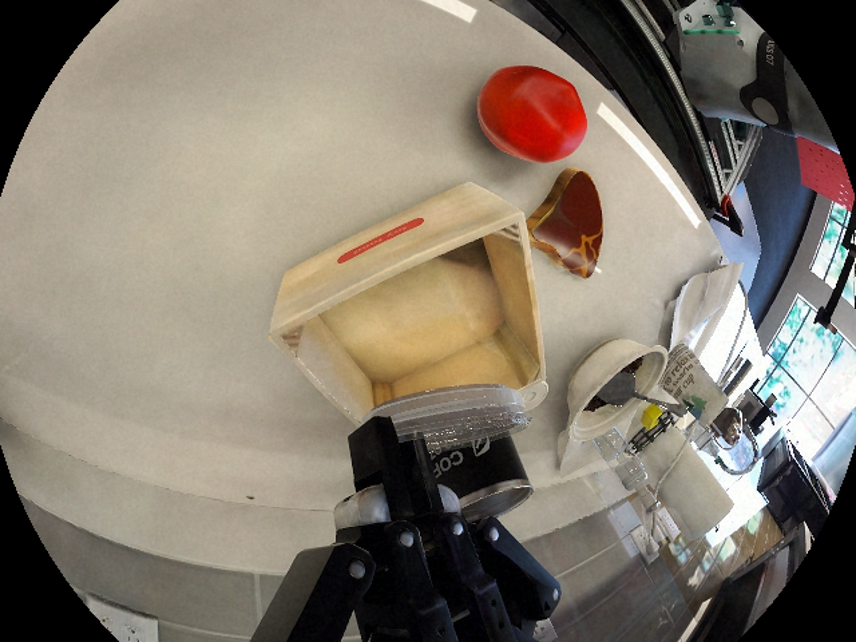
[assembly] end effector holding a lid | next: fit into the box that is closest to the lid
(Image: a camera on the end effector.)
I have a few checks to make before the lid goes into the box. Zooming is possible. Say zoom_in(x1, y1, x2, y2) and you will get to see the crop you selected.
zoom_in(260, 50, 760, 550)
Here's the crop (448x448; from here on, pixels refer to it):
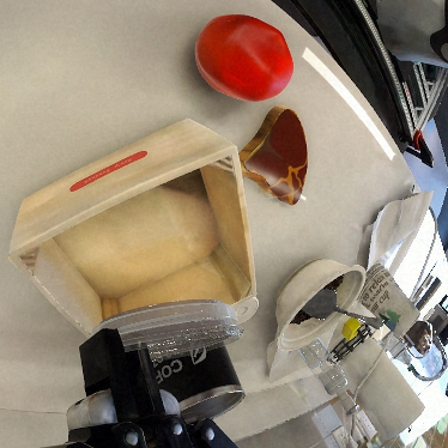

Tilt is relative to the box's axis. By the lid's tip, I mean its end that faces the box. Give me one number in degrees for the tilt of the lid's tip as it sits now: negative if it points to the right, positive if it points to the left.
-11°

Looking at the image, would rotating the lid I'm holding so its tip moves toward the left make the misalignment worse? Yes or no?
No

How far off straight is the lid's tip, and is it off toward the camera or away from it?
23°, toward the camera

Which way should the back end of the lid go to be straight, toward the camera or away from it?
Toward the camera, by 23°.

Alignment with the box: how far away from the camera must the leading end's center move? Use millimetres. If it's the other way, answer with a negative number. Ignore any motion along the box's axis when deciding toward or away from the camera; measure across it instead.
7
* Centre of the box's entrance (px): (159, 281)
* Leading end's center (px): (162, 320)
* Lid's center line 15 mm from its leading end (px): (167, 348)
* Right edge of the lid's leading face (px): (225, 307)
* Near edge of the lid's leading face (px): (147, 305)
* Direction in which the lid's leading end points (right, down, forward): [-0.15, -0.86, 0.48]
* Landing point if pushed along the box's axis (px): (146, 278)
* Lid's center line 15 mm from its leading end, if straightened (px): (171, 343)
